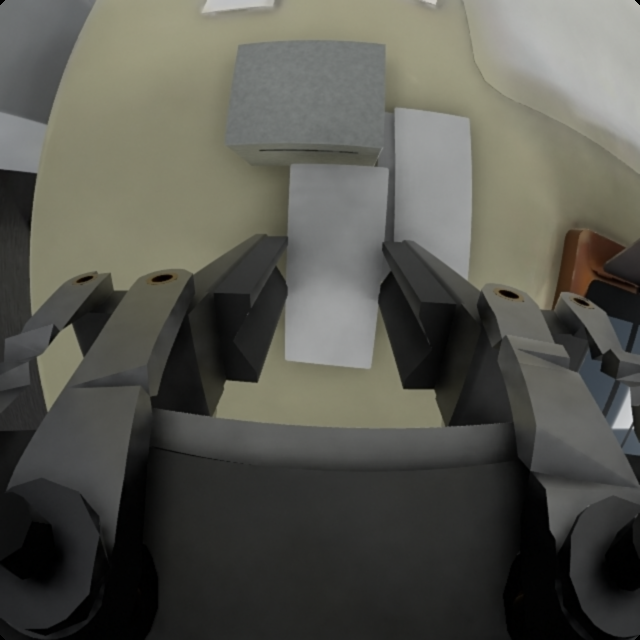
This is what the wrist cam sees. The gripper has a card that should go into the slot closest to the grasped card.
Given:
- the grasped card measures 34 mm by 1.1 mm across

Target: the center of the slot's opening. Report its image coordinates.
[307, 150]
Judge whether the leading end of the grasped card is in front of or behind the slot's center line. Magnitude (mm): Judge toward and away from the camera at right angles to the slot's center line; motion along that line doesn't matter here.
1 mm in front
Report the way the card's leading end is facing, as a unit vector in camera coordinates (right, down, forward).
[0.05, -0.95, -0.31]
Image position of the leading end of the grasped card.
[339, 164]
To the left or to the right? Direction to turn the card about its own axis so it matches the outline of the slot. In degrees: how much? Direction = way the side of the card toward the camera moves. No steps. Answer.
4.1° right
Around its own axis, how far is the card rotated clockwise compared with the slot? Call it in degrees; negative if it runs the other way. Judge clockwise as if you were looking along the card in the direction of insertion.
-4.1
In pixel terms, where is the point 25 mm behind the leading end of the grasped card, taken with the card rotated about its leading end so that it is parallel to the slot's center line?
[334, 235]
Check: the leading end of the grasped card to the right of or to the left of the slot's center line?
Right
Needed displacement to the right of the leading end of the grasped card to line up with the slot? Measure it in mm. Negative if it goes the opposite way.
-11
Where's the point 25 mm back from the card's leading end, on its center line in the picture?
[335, 235]
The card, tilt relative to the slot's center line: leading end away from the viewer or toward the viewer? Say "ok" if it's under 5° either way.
ok
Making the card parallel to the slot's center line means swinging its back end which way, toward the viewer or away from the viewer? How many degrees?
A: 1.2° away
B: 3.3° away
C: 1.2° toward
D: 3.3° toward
D
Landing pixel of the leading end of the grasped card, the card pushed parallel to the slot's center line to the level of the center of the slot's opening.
[340, 151]
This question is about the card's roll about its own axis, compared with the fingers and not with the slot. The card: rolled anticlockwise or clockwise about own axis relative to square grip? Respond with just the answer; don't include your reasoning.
Anticlockwise
